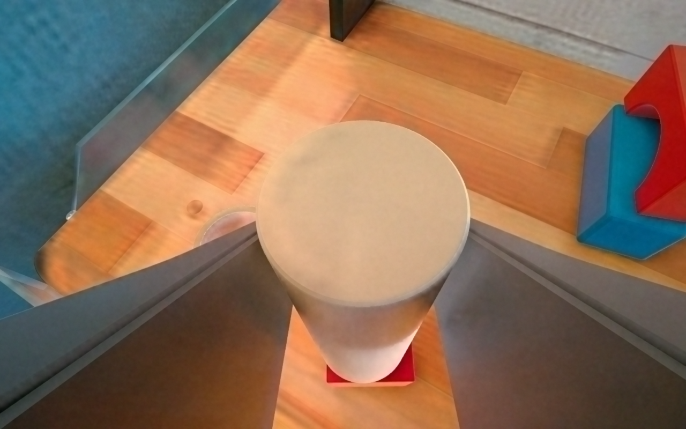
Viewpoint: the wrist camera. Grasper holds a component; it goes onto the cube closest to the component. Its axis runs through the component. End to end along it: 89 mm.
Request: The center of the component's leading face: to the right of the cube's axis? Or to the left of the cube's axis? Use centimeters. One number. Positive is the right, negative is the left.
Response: -0.23
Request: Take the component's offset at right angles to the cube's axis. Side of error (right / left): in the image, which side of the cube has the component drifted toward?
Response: Left
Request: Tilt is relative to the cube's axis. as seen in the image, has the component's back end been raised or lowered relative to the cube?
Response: it's been raised.
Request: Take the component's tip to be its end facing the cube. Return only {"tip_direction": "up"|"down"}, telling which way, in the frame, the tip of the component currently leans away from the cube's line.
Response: {"tip_direction": "down"}
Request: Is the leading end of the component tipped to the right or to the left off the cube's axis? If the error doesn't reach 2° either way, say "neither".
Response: neither
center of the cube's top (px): (368, 337)
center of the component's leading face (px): (362, 336)
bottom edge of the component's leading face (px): (363, 383)
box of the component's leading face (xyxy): [319, 294, 405, 383]
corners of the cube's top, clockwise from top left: (326, 296), (408, 295), (415, 382), (325, 383)
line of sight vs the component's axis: 11°
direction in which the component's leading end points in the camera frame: [0.04, 0.48, 0.88]
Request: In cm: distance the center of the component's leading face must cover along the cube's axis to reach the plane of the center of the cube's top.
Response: Hard to tell from nearly end-on: roughly 0.00 to 0.60 cm. A side view would help.
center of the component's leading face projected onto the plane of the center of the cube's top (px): (362, 337)
